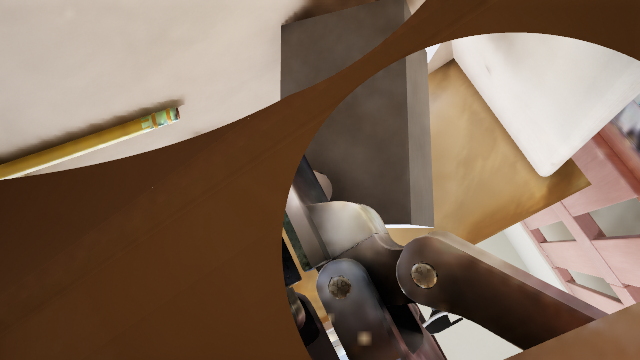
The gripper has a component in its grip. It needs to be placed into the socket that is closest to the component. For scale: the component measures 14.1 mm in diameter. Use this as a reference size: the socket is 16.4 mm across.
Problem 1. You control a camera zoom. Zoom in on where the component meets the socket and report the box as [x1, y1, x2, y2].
[270, 150, 370, 250]
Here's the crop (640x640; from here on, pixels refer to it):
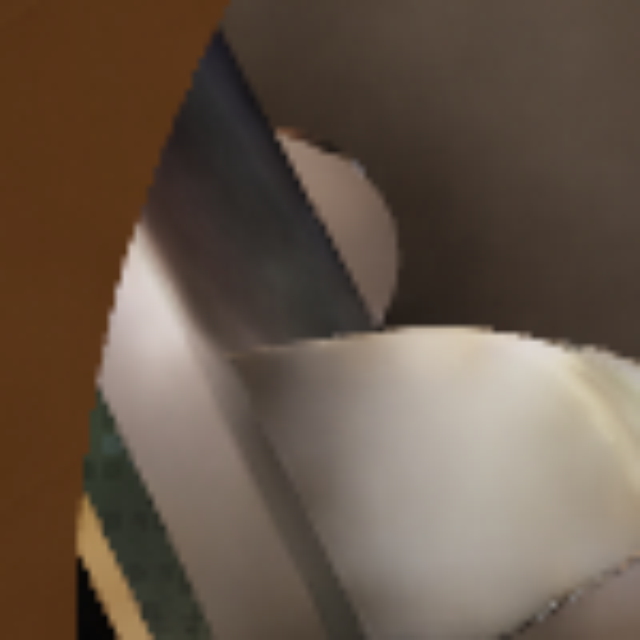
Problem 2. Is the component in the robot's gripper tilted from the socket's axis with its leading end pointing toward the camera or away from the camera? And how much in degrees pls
1° toward
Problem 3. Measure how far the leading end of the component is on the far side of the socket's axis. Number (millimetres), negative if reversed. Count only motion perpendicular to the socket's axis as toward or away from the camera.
-3.6
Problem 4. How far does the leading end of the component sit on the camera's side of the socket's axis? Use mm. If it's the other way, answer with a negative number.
3.6
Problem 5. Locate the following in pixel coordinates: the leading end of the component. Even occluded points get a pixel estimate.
(302, 266)
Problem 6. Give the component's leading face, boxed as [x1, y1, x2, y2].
[200, 154, 407, 380]
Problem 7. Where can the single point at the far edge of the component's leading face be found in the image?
(203, 243)
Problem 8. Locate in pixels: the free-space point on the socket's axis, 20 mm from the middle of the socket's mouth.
(111, 222)
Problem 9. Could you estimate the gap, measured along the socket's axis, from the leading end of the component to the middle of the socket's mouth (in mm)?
2.5
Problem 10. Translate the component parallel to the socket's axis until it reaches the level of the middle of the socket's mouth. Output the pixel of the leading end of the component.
(318, 270)
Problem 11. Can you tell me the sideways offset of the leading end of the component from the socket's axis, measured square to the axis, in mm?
3.6
